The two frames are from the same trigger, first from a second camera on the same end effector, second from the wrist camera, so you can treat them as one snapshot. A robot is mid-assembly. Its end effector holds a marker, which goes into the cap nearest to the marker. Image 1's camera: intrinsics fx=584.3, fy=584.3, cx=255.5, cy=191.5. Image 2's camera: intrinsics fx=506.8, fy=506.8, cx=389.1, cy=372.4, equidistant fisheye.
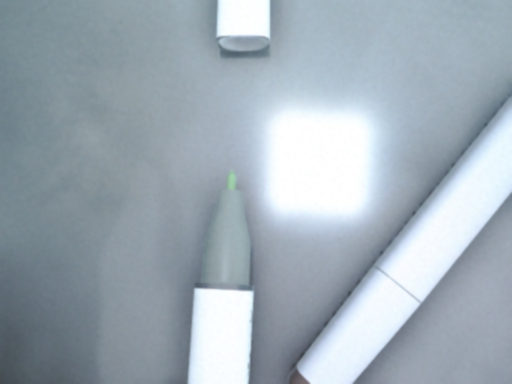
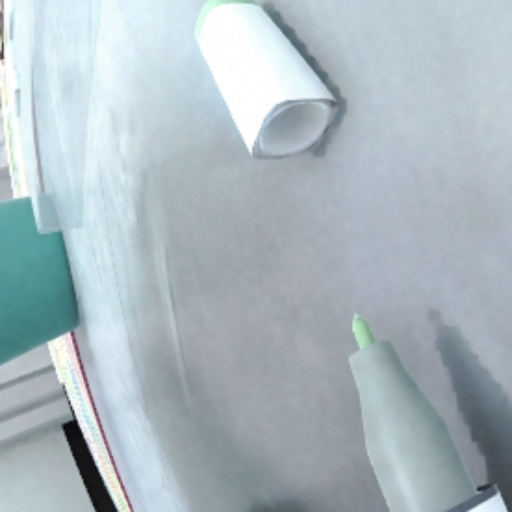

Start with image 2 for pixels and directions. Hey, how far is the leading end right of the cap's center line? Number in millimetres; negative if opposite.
-6.3
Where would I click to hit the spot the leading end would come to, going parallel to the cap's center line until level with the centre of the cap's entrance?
(258, 141)
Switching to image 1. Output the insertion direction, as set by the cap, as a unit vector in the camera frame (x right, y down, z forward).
[0.01, -1.00, 0.06]
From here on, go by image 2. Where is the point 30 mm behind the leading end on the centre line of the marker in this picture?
(437, 510)
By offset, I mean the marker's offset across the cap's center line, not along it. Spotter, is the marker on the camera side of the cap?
Yes
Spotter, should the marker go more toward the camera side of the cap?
No
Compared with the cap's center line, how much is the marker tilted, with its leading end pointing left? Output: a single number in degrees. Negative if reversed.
-6
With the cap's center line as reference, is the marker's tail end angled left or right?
left
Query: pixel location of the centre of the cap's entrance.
(294, 130)
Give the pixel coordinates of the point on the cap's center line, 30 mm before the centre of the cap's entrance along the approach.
(379, 269)
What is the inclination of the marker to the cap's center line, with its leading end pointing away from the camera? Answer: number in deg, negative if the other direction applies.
3
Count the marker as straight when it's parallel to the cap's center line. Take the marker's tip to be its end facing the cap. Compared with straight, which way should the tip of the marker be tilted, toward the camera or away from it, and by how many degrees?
Toward the camera, 3°
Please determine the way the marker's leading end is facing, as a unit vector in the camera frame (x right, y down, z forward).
[-0.38, -0.91, 0.17]
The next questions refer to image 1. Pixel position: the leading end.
(232, 168)
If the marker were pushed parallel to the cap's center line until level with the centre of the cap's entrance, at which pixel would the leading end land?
(234, 36)
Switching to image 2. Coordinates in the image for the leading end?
(354, 313)
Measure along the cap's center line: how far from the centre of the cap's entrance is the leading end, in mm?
34.7 mm
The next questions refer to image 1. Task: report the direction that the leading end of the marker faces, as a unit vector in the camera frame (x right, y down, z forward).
[0.05, -0.98, 0.17]
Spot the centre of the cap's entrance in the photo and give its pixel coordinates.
(243, 44)
